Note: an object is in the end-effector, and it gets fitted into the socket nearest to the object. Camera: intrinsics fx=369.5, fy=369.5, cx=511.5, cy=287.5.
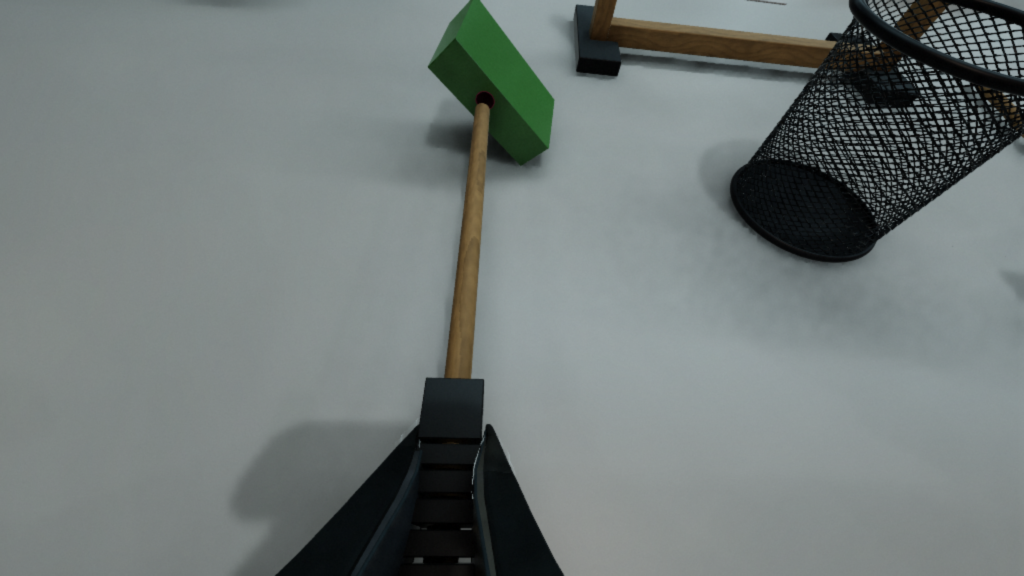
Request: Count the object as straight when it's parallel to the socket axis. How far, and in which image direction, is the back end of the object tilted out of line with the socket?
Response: 6° to the right
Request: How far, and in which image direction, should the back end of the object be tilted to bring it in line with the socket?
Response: 6° to the left
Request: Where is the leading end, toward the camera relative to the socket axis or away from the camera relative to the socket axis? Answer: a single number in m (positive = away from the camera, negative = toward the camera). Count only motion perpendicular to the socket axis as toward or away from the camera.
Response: 0.0029
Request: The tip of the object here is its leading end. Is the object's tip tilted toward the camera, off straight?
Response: No.
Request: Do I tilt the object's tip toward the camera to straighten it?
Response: Yes.
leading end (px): [482, 109]
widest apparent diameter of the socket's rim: 19 px
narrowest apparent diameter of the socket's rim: 16 px
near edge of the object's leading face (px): [484, 102]
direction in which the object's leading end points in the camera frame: [0.00, -0.81, 0.59]
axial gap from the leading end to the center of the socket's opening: 0.0035 m
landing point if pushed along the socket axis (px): [483, 105]
